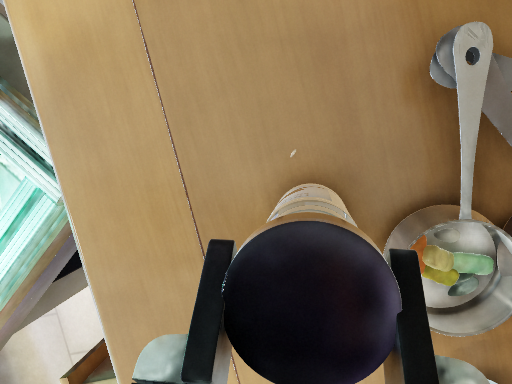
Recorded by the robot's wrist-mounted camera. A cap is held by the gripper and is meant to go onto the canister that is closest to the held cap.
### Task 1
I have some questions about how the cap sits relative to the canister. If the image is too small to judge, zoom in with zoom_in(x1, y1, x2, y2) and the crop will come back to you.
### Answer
zoom_in(180, 74, 490, 384)
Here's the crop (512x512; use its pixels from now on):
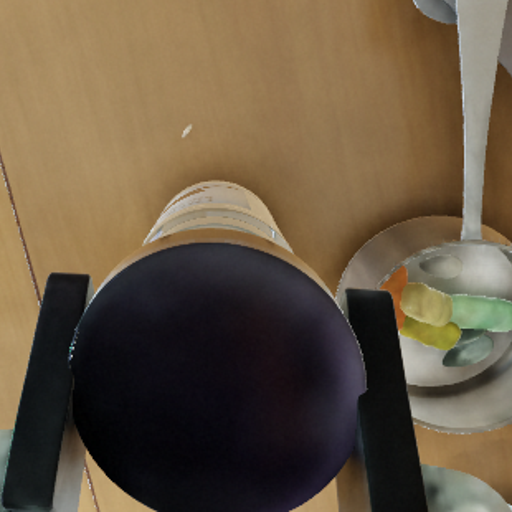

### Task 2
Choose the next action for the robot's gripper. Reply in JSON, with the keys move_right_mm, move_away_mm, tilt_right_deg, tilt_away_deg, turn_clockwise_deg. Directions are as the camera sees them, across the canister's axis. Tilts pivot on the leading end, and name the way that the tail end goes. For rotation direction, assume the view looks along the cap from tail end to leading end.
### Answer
{"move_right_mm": 0.3, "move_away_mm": 1.9, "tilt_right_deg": 0, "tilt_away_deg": -1, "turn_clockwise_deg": 0}
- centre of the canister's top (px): (214, 310)
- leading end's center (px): (212, 358)
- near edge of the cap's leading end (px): (214, 227)
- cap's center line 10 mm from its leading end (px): (211, 384)
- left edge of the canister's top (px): (127, 306)
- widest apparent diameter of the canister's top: 179 px
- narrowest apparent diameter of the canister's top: 167 px
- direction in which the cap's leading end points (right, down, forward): [0.14, -0.13, 0.98]
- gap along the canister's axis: 33.6 mm
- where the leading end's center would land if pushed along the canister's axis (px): (213, 301)
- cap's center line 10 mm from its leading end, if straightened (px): (211, 383)
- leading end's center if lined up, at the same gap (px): (214, 369)
